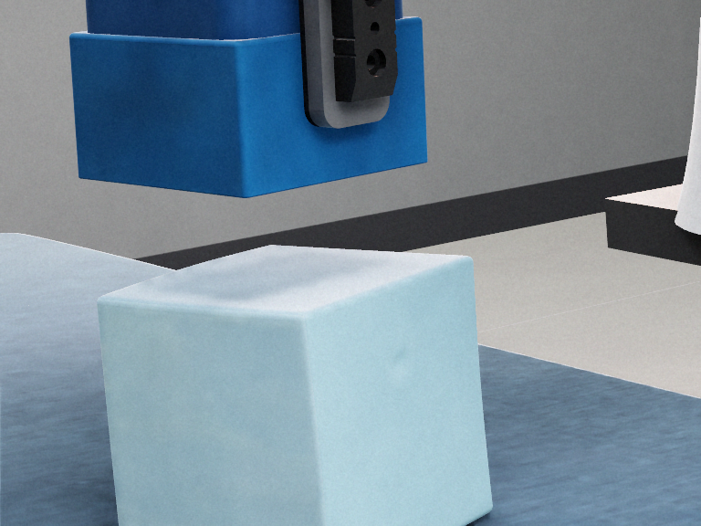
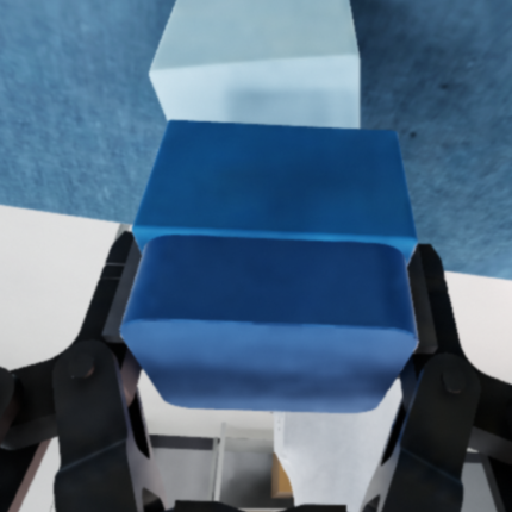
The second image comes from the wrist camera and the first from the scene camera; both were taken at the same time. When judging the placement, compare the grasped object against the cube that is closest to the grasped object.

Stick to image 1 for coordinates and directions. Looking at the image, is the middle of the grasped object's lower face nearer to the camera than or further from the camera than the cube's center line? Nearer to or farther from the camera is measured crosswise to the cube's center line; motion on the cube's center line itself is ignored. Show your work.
Image 1: leading end at [253, 170], cube at [283, 272]
Image 2: leading end at [281, 198], cube at [269, 149]
Let g be the gap along the axis, d the offset away from image 1's camera, and s the offset to the right in image 1
s ≈ -5.3 mm
In image 1 it looks 25.9 mm out along the axis: 0.98 g + 0.19 d = 25.9
In image 2 it looks 4.8 mm across the axis (right is positive): 0.77 d - 0.64 s = 4.8
Solving: g = 26.1 mm, d = 1.8 mm
Answer: further
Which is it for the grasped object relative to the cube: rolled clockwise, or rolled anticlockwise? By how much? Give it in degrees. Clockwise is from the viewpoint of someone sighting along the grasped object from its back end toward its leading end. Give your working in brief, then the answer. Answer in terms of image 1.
Across its leading end, its midline runs from [157, 188] to [342, 153]
Matched to the cube, that would run from [170, 189] to [329, 152]
So it's rolled about 8° clockwise
Answer: clockwise, 8°
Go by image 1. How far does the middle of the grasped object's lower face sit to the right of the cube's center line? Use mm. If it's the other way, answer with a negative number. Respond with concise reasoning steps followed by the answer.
Leading end at [253, 170], cube at [283, 272]
Gap along the axis ≈ 26.1 mm
Pushed straight on, it lands at [262, 273]
Its miss has a component of 21.3 px to the left
Scale that way ≈ 4.01 px/mm
Offset = 21.3 / 4.01 = 5.3 mm
Answer: -5.3
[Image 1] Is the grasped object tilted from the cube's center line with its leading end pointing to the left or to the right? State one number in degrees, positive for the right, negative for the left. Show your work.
Leading end at [253, 170]
30 mm back along its center line: [246, 49]
If it were straight, that would be at [242, 49]
The difference has a component of 4.6 px to the right
At about 4.07 px/mm, that's 4.6 / 4.07 = 1.1 mm
Its back end leans asin(1.1 / 30) = 2° that way, so its leading end points to the left
Answer: -2
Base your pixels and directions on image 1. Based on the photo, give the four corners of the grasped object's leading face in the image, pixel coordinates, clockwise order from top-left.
[75, 178], [259, 145], [430, 162], [245, 198]
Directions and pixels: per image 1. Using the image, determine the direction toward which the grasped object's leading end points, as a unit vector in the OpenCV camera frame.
[0.05, 0.98, 0.19]
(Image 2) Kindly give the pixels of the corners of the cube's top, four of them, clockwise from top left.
[149, 76], [361, 58], [359, 204], [204, 214]
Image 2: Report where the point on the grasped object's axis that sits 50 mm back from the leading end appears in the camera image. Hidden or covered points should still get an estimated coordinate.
[272, 354]
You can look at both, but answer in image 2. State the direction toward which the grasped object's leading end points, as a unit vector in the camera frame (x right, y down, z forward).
[0.02, -0.75, 0.66]
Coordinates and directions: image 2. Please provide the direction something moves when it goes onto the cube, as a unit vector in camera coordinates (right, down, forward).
[-0.01, -0.74, 0.68]
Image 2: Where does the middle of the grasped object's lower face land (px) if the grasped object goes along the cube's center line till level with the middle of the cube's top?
[283, 144]
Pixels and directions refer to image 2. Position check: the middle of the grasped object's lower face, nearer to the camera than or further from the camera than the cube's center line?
nearer
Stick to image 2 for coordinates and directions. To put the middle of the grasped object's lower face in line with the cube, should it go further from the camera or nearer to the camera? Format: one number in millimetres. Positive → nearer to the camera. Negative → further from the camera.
-2.8
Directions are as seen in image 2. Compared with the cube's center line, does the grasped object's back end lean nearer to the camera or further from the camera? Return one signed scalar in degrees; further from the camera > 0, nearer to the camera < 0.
1
